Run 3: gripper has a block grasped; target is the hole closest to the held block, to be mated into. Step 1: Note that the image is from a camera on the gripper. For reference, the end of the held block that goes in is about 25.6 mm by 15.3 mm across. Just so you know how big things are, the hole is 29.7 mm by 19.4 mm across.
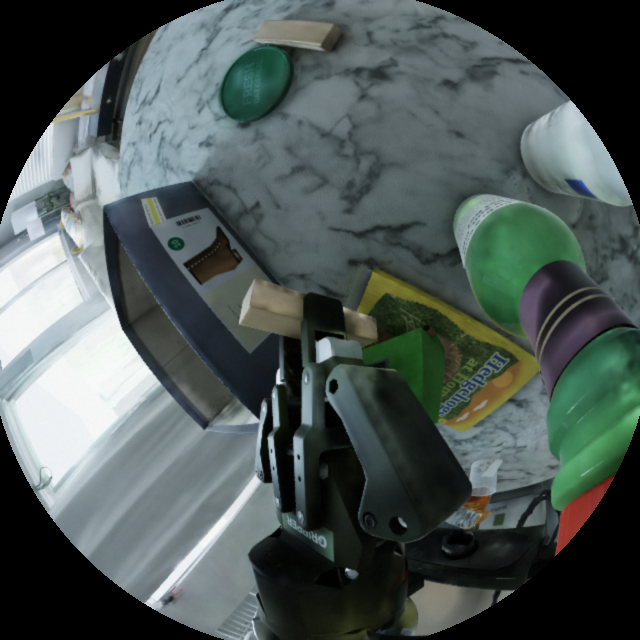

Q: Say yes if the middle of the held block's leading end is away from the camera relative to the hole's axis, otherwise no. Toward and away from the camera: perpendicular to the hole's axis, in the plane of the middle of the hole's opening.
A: No
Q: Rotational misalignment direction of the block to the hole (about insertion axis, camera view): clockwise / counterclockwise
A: clockwise
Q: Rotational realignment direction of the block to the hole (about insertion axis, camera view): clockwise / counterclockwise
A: counterclockwise
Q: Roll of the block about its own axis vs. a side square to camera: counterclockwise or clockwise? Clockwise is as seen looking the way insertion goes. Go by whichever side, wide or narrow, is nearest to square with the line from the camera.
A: Counterclockwise
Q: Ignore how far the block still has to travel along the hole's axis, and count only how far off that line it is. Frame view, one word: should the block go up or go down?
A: down
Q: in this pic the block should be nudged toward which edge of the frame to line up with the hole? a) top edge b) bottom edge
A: b
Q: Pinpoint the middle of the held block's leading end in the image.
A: [364, 335]
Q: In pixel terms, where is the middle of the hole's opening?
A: [368, 376]
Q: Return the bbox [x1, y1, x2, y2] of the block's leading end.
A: [351, 317, 378, 351]
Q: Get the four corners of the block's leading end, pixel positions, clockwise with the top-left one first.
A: [351, 330], [376, 317], [378, 341], [352, 351]
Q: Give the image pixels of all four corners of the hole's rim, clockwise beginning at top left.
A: [355, 369], [385, 360], [383, 383], [351, 391]
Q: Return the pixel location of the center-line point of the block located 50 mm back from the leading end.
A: [290, 316]
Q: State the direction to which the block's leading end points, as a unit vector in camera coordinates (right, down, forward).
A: [0.87, 0.23, 0.44]
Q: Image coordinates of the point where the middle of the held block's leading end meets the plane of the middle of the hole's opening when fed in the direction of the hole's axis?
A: [393, 361]
